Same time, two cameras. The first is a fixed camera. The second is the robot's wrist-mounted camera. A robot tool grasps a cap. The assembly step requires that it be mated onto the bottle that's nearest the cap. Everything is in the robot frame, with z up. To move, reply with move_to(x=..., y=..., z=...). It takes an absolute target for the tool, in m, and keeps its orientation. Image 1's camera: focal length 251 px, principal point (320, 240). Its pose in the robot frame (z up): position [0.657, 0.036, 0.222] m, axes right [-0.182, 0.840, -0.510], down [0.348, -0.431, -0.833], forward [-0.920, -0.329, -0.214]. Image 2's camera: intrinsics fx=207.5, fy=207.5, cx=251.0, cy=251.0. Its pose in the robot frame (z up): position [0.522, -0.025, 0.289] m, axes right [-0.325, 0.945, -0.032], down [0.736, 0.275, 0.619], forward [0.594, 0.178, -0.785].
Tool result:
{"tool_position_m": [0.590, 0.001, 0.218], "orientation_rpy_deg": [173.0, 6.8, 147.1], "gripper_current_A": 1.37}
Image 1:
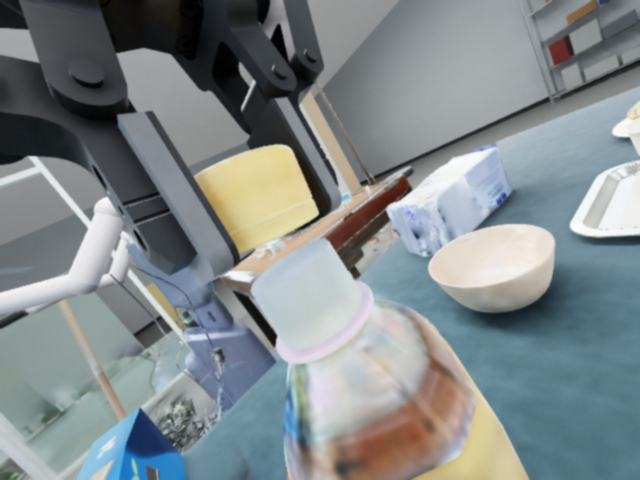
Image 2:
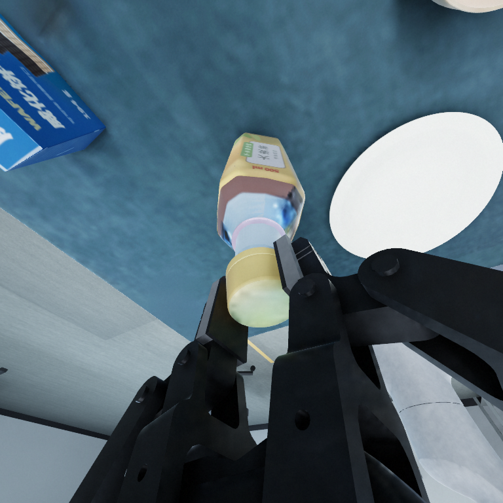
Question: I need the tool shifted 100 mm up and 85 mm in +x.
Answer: move_to(x=0.675, y=0.001, z=0.318)
